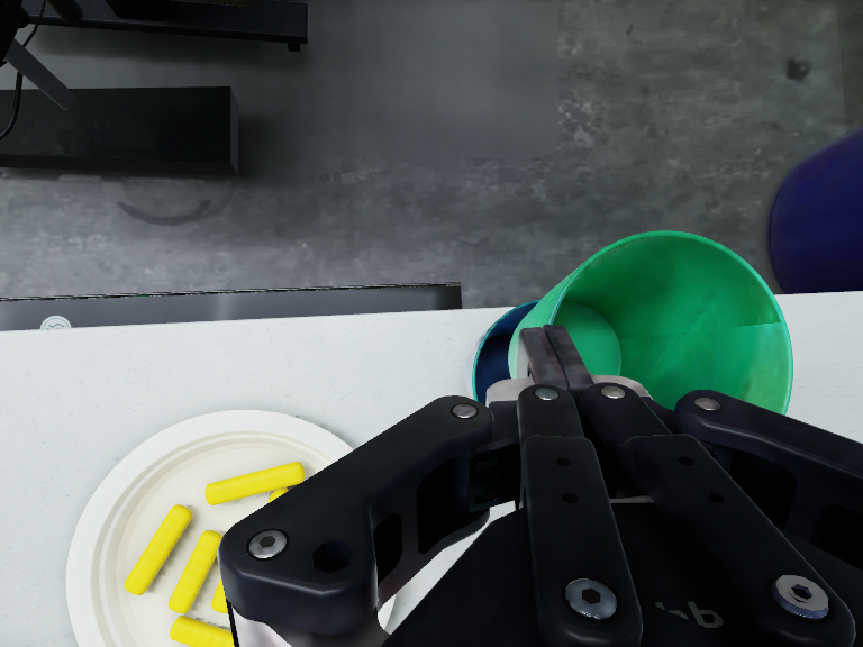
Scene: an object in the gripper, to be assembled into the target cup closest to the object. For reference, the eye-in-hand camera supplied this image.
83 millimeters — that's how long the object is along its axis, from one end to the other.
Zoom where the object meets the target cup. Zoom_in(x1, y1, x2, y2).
zoom_in(370, 180, 720, 530)
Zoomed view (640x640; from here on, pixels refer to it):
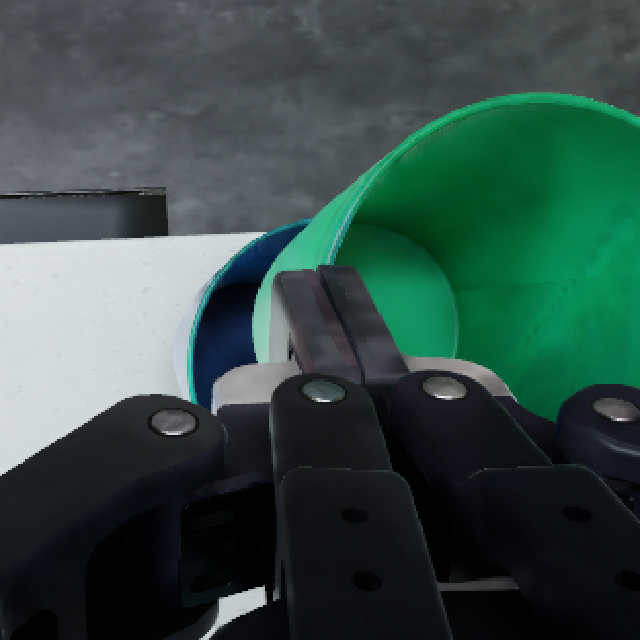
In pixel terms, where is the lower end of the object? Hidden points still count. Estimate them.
(357, 327)
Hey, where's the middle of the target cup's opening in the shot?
(333, 365)
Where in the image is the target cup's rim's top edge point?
(345, 223)
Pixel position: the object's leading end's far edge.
(460, 337)
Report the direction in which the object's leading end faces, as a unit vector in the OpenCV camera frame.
[-0.14, 0.04, 0.99]
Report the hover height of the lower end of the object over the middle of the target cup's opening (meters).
0.0305 m
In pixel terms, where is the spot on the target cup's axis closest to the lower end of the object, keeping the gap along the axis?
(379, 372)
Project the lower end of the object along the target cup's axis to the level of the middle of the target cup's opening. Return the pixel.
(313, 325)
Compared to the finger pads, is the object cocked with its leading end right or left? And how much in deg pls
Left, 9°
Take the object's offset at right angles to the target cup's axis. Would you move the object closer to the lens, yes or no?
No
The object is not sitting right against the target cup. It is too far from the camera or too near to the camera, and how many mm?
Too near to the camera, by 6.2 mm.
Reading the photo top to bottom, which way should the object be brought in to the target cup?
Toward the bottom
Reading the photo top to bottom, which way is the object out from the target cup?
Toward the top
